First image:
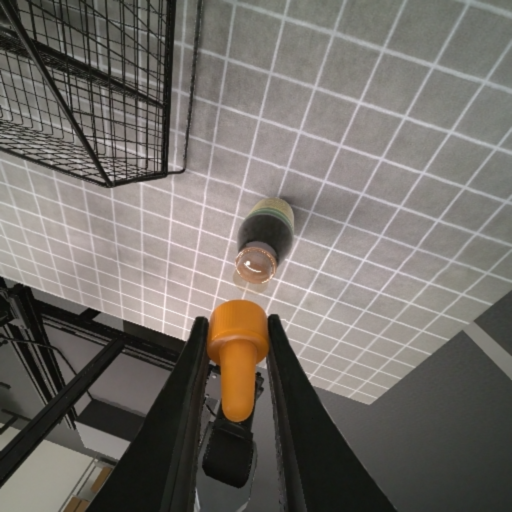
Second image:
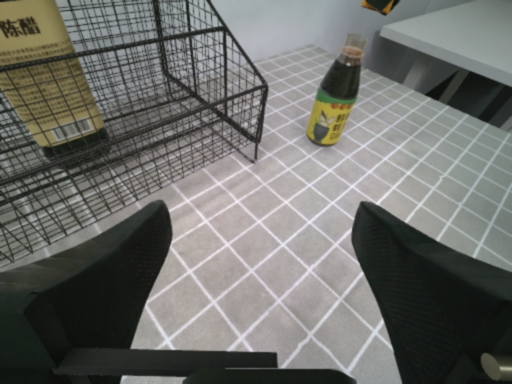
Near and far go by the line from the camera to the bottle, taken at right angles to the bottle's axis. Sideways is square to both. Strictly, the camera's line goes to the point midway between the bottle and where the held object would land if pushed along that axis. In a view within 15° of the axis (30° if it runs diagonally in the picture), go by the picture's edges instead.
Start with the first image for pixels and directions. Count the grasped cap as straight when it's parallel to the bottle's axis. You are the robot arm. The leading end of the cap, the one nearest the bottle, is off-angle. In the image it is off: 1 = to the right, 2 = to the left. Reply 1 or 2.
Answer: 2
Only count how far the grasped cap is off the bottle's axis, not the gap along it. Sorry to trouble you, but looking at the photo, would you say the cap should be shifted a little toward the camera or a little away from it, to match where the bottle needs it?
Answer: toward
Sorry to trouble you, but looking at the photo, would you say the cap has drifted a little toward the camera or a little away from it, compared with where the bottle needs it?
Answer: away
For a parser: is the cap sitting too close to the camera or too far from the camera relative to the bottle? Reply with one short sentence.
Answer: It is too far from the camera.
